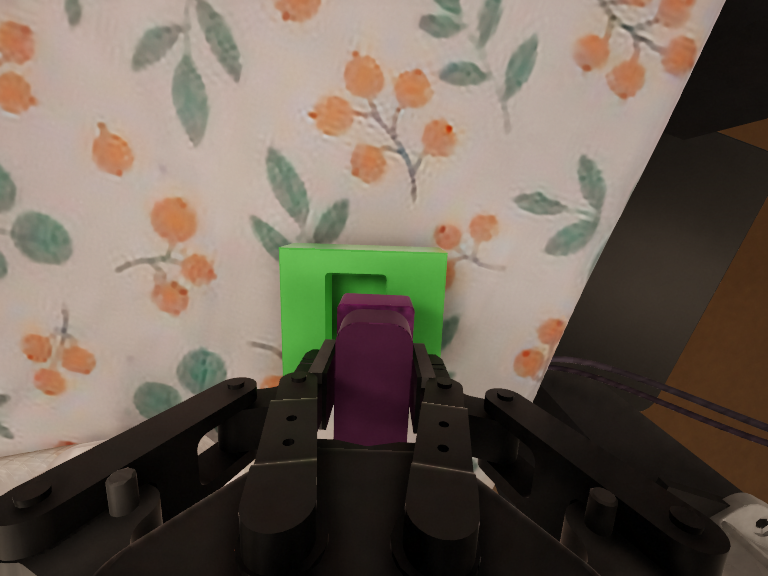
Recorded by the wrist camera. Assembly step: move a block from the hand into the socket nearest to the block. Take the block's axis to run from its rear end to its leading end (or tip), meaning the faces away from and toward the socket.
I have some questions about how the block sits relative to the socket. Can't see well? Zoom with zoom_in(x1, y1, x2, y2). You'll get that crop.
zoom_in(260, 230, 500, 470)
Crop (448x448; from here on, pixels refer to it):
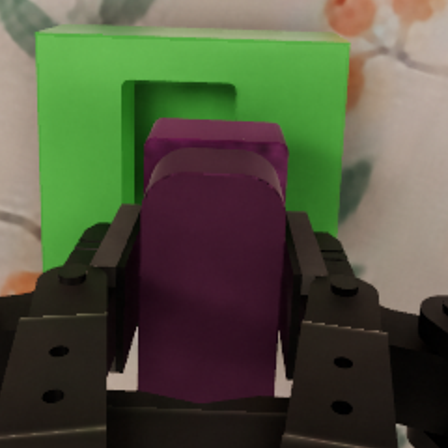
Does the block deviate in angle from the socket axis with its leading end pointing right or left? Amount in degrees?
1° left
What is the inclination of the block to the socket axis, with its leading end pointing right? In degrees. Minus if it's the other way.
-1
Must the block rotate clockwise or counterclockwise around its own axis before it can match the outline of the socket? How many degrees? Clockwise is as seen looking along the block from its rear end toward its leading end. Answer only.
1° counterclockwise
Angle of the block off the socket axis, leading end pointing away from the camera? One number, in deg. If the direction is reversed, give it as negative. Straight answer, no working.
0
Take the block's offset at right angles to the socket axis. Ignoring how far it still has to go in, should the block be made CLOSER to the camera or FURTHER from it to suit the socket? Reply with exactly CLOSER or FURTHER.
CLOSER
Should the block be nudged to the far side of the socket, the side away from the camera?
No
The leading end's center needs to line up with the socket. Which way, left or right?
Left
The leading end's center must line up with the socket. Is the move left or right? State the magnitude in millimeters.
12 mm left
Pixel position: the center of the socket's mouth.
(177, 190)
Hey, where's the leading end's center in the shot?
(213, 239)
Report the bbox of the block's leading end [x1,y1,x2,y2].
[149, 116, 282, 352]
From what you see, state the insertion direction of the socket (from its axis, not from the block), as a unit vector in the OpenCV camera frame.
[0.01, -0.20, 0.98]
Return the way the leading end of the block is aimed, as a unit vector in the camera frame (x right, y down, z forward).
[-0.01, -0.21, 0.98]
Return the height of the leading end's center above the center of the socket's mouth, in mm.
24
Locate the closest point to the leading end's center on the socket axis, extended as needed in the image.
(168, 221)
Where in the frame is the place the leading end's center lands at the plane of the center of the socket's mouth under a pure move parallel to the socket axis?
(216, 206)
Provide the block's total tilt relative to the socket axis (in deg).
1
